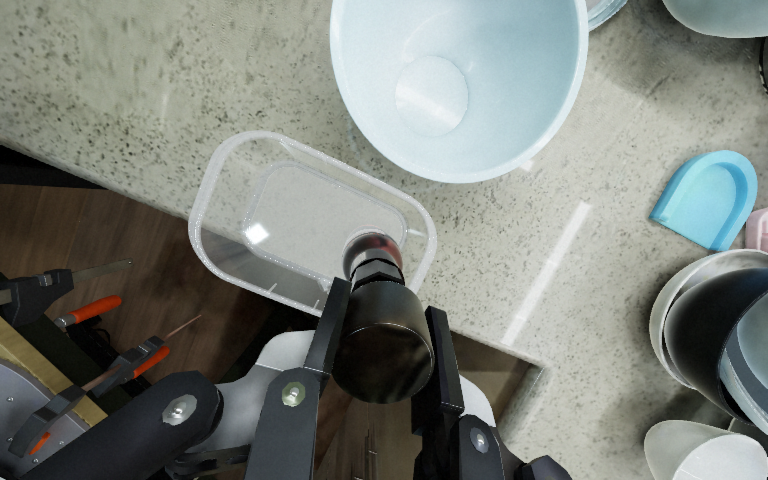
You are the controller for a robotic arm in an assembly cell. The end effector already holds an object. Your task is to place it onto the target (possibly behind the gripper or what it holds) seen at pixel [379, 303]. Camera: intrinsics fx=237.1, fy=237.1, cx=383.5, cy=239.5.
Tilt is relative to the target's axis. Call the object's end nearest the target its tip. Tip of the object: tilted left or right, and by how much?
Right by 6°
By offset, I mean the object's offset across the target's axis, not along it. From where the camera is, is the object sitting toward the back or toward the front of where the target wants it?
back
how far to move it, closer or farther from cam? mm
closer, 3.1 mm
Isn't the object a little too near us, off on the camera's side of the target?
No
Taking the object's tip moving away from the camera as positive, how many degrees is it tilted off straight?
-10°
